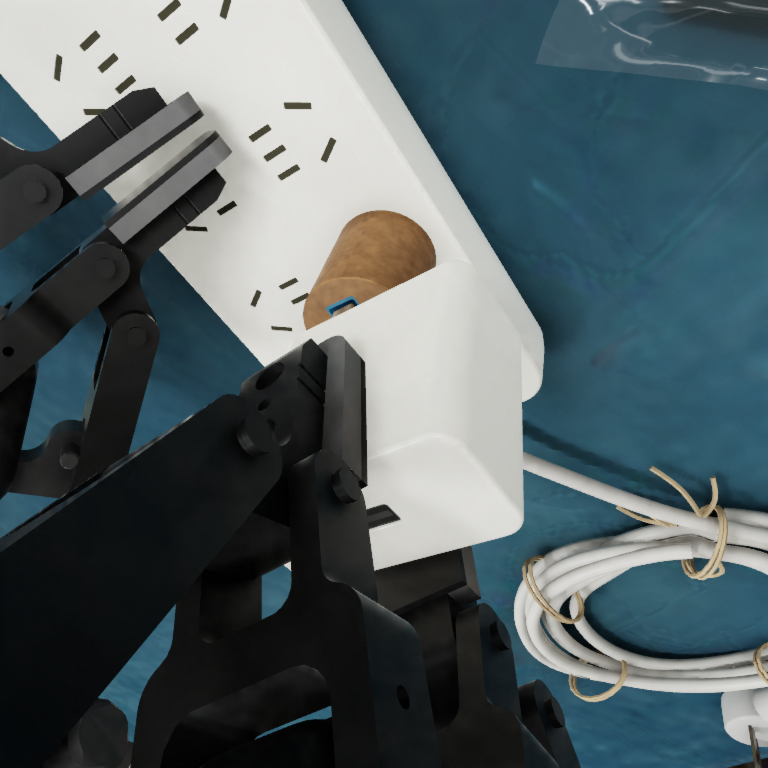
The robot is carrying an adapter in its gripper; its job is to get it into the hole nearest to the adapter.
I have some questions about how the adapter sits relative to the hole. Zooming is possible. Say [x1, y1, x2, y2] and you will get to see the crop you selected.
[300, 260, 430, 390]
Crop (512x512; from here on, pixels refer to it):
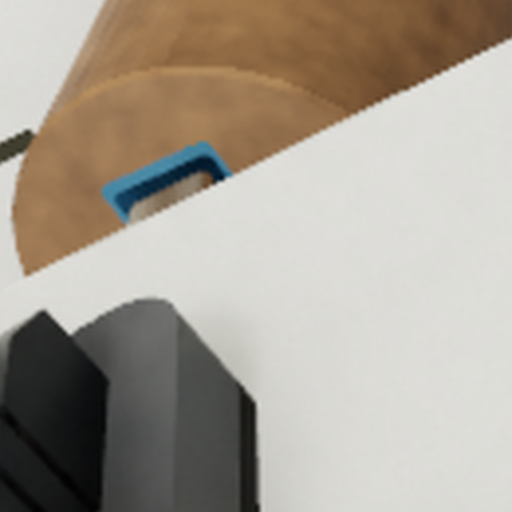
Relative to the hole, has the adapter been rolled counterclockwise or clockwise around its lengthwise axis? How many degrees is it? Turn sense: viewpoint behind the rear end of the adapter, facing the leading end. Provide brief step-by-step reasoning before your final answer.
Across its leading end, its midline runs from (167, 184) to (292, 334)
Matched to the hole, that would run from (167, 184) to (292, 335)
So it's rolled about 0°
Final answer: 0°
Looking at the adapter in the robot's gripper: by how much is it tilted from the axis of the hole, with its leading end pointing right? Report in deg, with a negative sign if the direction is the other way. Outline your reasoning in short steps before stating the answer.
Leading end at (231, 261)
10 mm back along its center line: (205, 358)
If it were straight, that would be at (193, 356)
The difference has a component of 12.2 px right
At about 15.9 px/mm, that's 12.2 / 15.9 = 0.8 mm
Its rear end leans asin(0.8 / 10) = 5° that way, so its leading end points left
Final answer: -5
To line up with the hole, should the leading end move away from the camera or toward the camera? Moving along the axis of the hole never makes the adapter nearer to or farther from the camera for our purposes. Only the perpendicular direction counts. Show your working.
Leading end at (231, 261), hole at (228, 263)
Gap along the axis ≈ 4.6 mm
Pushed straight in, it lands at (247, 220)
Its miss has a component of 47.3 px toward the camera
Scale that way ≈ 11.42 px/mm
Offset = 47.3 / 11.42 = 4.1 mm
Final answer: away
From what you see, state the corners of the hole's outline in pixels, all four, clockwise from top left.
(110, 196), (208, 151), (343, 329), (246, 368)
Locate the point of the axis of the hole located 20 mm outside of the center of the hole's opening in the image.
(151, 455)
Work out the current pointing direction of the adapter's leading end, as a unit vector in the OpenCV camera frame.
[0.14, -0.68, 0.72]
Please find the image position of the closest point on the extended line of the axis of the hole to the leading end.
(211, 304)
